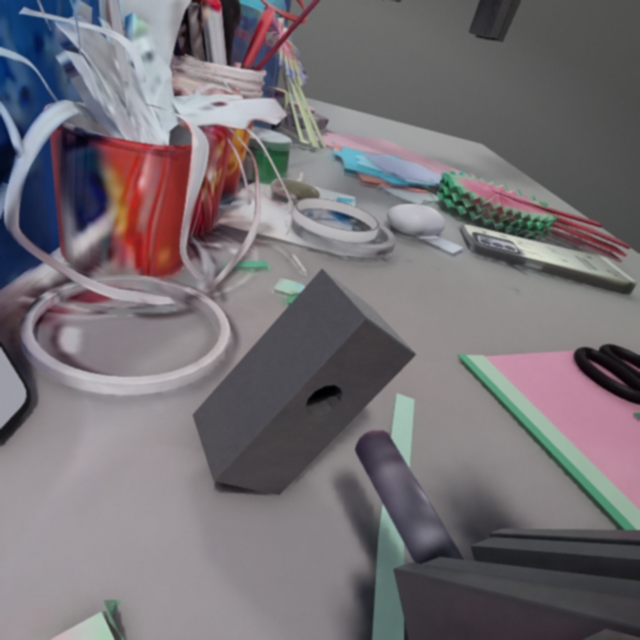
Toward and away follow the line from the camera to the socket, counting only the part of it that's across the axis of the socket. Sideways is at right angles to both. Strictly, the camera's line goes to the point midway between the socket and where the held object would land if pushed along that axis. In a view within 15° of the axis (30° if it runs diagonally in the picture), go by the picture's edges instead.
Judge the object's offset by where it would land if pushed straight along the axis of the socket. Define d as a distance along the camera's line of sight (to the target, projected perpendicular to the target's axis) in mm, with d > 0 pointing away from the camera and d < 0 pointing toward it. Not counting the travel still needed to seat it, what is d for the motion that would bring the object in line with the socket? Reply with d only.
-3.6

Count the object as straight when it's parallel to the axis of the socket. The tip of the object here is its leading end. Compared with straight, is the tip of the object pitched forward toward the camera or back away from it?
The tip is pitched forward toward the camera.

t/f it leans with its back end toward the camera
false

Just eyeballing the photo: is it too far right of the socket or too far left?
It's too far right.

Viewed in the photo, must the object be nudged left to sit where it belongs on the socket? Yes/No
Yes

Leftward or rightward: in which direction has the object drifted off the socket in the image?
Rightward

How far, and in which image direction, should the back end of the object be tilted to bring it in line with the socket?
5° to the right

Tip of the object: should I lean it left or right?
Left.

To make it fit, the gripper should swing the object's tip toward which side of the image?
Left
